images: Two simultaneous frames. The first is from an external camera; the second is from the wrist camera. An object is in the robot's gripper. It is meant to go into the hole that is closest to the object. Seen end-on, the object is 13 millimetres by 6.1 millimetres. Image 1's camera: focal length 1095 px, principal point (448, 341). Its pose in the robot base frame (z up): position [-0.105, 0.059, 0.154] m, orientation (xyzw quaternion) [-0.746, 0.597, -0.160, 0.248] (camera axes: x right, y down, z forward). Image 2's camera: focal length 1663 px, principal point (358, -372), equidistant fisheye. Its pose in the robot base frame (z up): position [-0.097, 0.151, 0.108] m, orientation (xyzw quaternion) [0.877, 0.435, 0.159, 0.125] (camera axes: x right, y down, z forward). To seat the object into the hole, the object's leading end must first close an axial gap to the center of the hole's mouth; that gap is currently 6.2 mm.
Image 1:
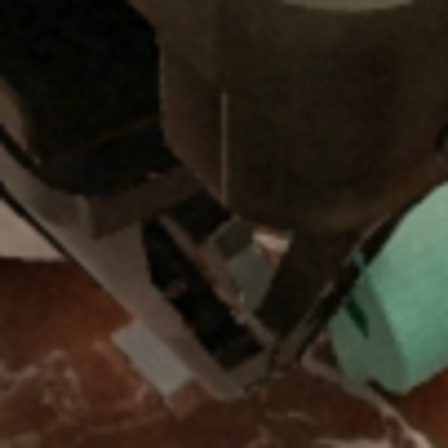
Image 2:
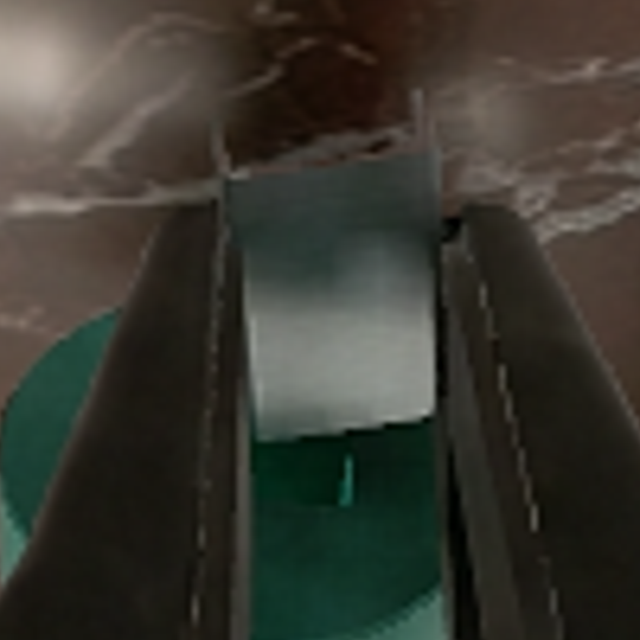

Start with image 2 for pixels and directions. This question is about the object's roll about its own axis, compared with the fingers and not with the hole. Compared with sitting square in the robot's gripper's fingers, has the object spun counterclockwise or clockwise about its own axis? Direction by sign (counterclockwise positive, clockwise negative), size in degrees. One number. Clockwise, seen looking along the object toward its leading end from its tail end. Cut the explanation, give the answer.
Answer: 8
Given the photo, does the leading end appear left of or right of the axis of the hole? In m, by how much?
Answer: 0.0060 m right
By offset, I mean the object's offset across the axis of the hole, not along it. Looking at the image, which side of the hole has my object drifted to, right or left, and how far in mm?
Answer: Right, 6.0 mm
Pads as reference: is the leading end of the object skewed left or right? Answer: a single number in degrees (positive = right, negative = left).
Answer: 2
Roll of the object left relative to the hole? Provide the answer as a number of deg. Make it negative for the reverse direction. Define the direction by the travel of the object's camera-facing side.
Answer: -13
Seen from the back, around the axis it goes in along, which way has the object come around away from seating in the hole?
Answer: Counterclockwise
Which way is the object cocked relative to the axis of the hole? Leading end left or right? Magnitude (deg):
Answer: 9° right
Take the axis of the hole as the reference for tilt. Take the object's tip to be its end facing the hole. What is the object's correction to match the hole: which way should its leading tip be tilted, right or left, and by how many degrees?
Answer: Left, 9 degrees
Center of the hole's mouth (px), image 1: (339, 289)
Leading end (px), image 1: (279, 280)
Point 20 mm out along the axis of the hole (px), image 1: (213, 359)
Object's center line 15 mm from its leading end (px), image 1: (194, 343)
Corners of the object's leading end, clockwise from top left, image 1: (247, 242), (303, 292), (311, 318), (257, 268)
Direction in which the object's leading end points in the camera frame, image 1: [0.73, -0.60, 0.33]
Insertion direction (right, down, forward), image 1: [0.82, -0.49, 0.28]
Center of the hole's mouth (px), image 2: (244, 452)
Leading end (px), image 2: (341, 396)
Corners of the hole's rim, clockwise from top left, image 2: (145, 397), (355, 423), (349, 508), (129, 480)
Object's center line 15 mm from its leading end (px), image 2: (331, 234)
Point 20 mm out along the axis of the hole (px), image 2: (268, 244)
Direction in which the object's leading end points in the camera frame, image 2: [0.04, 0.94, 0.35]
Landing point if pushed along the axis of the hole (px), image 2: (331, 455)
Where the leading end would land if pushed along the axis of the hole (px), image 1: (316, 259)
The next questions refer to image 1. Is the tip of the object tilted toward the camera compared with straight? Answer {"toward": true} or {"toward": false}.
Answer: {"toward": false}
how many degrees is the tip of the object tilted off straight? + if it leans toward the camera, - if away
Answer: -4°
